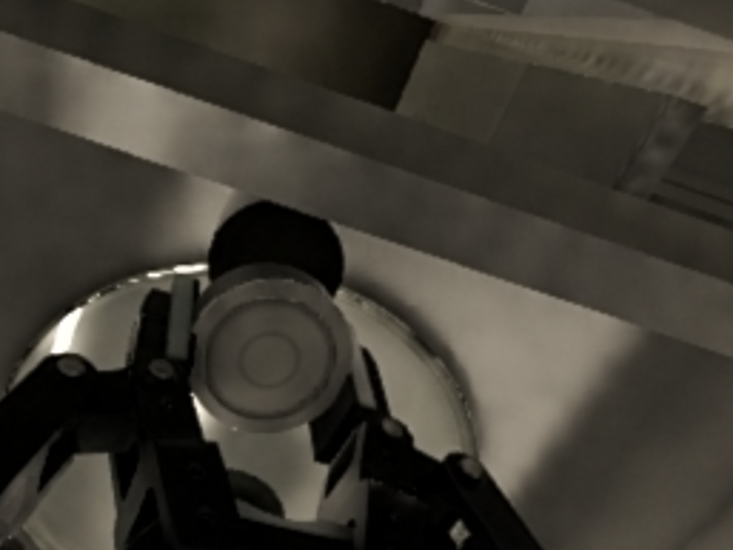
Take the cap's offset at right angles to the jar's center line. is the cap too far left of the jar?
yes
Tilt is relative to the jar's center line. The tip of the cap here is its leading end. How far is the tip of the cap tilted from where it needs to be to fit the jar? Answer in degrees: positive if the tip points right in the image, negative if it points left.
-9°
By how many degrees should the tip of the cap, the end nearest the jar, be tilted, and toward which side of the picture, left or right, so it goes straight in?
9° to the right
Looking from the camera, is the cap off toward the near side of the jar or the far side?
Far side
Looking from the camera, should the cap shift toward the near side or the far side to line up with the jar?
Near side
